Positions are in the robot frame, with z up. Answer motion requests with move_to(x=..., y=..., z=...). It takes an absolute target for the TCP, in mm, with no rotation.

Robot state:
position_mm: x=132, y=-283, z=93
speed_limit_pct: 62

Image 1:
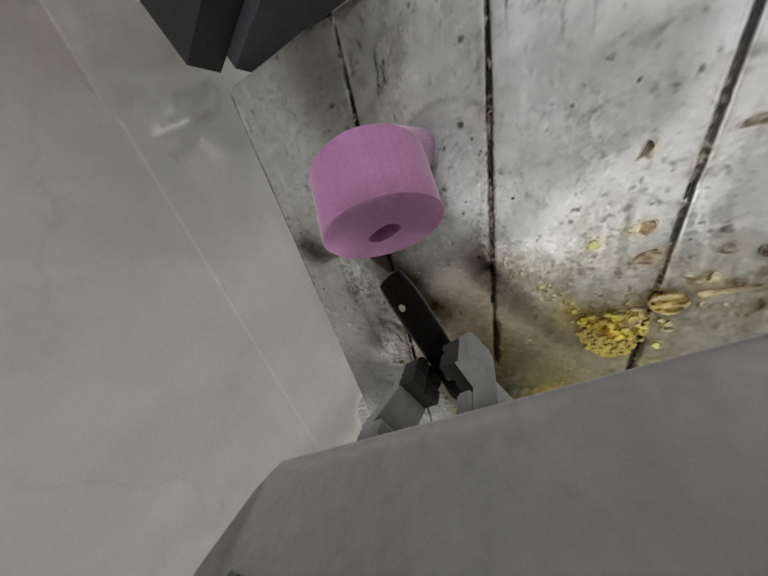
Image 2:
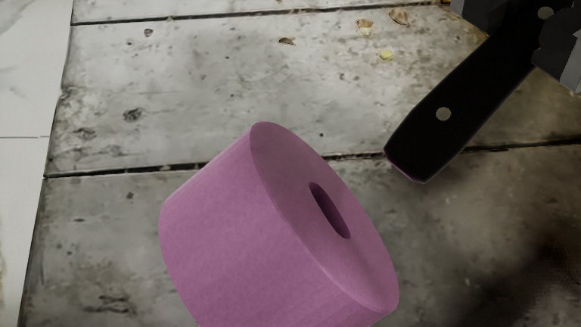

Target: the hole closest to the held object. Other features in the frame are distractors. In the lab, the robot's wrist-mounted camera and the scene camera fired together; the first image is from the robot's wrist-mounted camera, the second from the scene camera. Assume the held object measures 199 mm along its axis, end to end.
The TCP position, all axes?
x=132, y=-283, z=93
